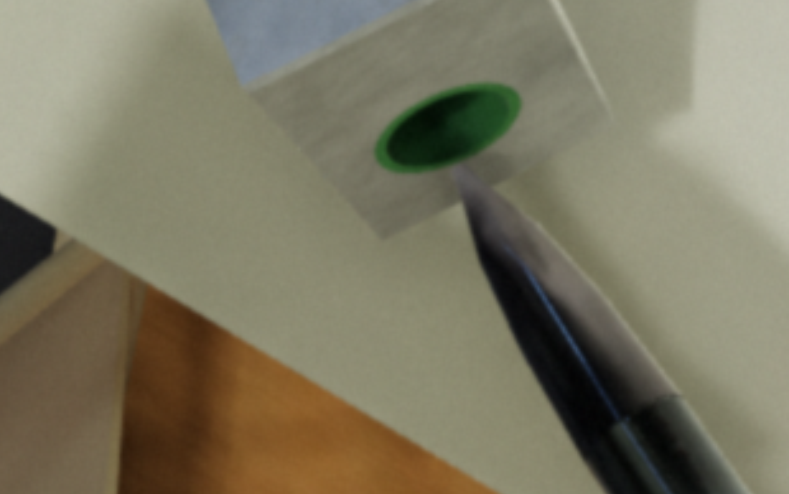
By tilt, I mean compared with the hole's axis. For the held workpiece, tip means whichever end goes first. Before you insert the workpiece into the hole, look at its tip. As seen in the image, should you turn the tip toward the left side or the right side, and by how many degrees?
The right side, 9 degrees

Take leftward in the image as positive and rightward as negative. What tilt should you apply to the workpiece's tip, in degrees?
-9°

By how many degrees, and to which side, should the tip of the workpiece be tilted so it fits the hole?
9° to the right

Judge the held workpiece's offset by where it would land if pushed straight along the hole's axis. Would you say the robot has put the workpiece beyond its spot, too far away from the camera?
No

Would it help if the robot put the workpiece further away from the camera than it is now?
Yes
